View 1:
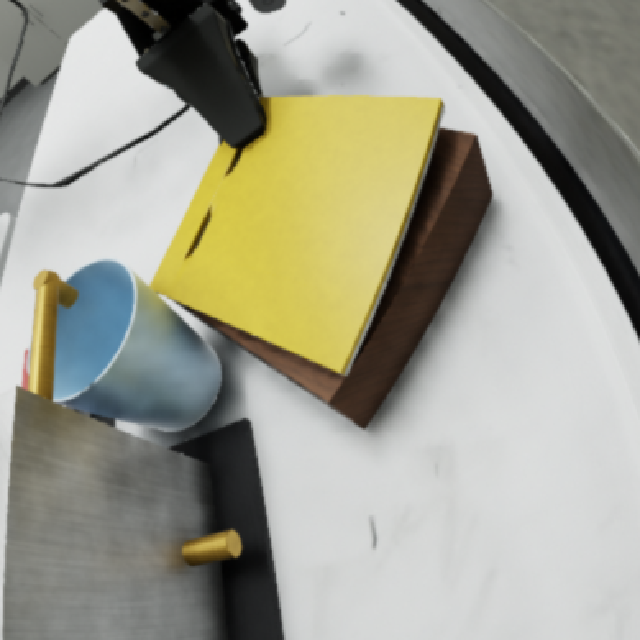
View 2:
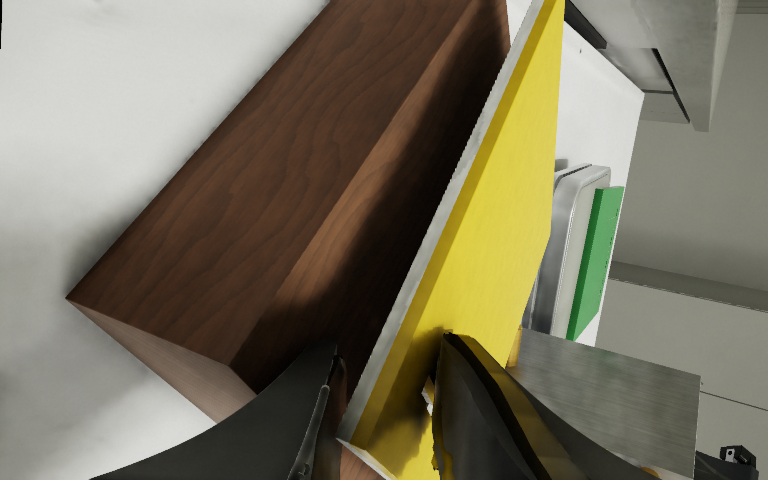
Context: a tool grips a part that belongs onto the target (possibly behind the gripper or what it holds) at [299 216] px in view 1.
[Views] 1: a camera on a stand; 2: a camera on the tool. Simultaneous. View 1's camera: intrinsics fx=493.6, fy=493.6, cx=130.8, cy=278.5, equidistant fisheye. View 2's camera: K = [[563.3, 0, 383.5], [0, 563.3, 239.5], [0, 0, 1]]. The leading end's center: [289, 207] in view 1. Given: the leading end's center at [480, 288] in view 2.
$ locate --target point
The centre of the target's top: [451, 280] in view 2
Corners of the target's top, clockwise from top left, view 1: [273, 104], [477, 134], [329, 403], [149, 284]
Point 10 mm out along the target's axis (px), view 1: [289, 204]
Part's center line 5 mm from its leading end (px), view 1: [284, 202]
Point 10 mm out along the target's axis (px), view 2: [482, 287]
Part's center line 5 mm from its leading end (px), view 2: [496, 293]
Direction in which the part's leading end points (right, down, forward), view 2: [-0.89, -0.24, 0.38]
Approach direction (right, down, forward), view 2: [-0.86, -0.19, 0.47]
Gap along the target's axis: 0.0089 m
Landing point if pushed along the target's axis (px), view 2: [452, 281]
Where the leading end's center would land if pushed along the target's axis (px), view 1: [298, 218]
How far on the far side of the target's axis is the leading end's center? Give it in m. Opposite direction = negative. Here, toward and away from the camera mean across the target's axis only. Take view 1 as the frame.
-0.0008
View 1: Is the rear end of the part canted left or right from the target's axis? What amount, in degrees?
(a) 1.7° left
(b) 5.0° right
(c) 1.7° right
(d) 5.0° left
d
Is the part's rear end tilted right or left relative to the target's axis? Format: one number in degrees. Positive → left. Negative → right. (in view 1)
+5.0
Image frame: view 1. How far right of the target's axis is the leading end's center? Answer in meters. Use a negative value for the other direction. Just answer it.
-0.0009
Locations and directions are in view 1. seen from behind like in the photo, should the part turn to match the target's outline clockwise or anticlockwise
clockwise
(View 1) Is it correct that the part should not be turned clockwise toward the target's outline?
No
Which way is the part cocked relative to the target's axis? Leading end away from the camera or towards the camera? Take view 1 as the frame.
Away
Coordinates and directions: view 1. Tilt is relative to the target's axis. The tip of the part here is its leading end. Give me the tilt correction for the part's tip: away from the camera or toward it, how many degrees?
Toward the camera, 3.3°
